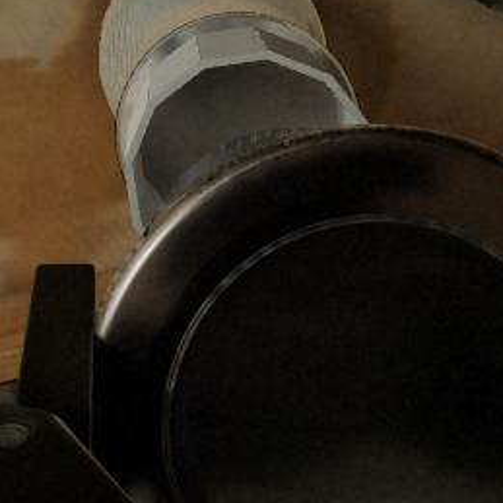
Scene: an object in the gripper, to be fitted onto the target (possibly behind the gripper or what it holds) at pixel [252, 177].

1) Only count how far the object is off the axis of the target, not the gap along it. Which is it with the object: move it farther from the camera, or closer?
Move it closer to the camera, 14.6 mm.
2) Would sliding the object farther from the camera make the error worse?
Yes
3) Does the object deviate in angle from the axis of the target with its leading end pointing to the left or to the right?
Left
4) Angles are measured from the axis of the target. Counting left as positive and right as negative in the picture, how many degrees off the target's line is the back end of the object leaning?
-3°
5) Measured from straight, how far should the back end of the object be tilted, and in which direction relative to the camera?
2°, away from the camera
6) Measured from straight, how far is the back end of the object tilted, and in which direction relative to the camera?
2°, toward the camera
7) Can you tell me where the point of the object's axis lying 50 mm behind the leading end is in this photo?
(353, 387)
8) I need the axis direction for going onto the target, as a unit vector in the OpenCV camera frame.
[0.01, -0.14, 0.99]
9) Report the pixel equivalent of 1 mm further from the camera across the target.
6.0
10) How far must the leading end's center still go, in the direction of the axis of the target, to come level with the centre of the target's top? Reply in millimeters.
Hard to tell when looking along the axis: probably 0 to 19 mm. A side view would help.
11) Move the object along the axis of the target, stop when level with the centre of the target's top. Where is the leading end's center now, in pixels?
(284, 258)
